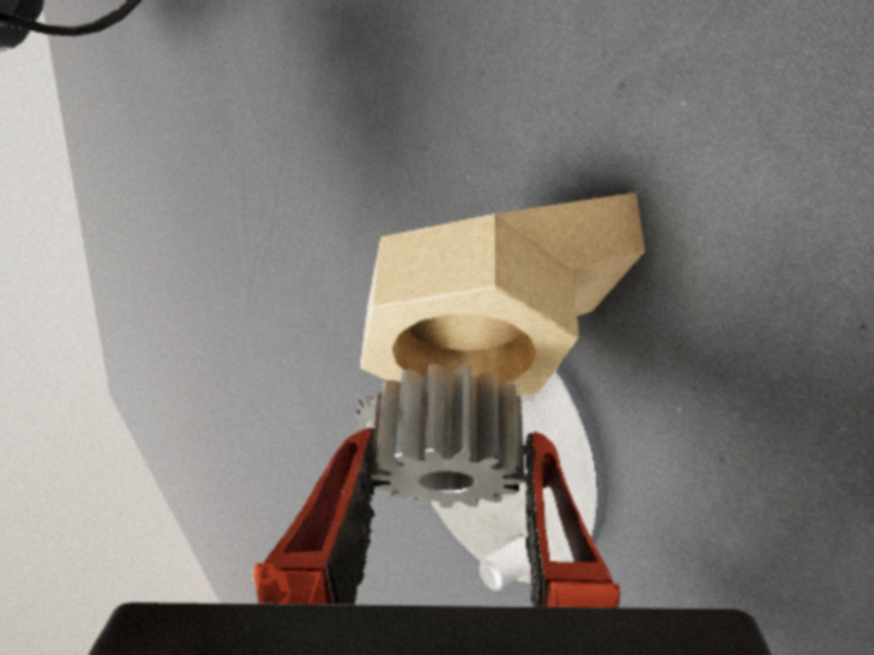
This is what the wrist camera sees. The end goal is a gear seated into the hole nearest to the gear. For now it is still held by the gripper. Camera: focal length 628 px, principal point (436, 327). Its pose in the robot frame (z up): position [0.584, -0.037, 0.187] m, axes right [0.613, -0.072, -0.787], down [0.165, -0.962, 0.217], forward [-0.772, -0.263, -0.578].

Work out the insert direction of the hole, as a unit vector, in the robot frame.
[-0.54, 0.65, -0.54]
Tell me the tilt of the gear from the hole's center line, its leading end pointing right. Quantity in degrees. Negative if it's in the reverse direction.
-0.4
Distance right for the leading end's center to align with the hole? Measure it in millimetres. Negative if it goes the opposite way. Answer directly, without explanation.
4
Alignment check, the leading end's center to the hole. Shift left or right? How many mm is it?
Right, 4 mm
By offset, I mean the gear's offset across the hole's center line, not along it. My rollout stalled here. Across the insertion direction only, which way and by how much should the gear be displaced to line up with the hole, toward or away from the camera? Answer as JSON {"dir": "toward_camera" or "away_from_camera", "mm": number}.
{"dir": "toward_camera", "mm": 4}
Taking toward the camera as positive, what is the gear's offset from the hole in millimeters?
-4 mm
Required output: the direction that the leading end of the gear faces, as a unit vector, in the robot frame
[-0.56, 0.64, -0.54]
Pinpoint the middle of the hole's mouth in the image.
(463, 355)
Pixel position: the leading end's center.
(449, 400)
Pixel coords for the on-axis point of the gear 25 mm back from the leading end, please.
(446, 481)
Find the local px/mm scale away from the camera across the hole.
1.7
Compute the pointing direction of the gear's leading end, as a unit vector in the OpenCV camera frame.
[0.04, -0.82, 0.57]
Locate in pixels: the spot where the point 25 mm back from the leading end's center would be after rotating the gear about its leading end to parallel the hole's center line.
(446, 481)
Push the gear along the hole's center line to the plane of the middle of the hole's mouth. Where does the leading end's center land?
(450, 362)
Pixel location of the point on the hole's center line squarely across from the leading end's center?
(462, 393)
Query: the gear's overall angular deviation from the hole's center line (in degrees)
1.0 deg
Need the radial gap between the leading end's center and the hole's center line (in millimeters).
6 mm
